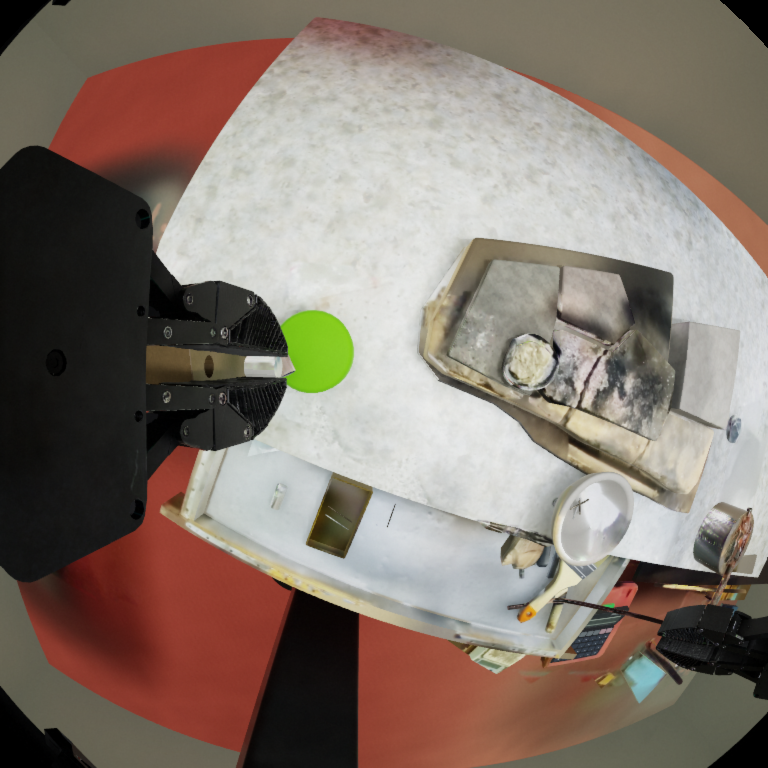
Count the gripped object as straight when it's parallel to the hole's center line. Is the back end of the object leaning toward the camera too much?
Yes
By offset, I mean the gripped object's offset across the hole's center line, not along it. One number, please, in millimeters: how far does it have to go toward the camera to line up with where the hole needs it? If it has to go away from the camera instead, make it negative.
-2.5 mm
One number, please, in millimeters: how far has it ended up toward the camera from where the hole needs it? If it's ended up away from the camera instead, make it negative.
+2.5 mm
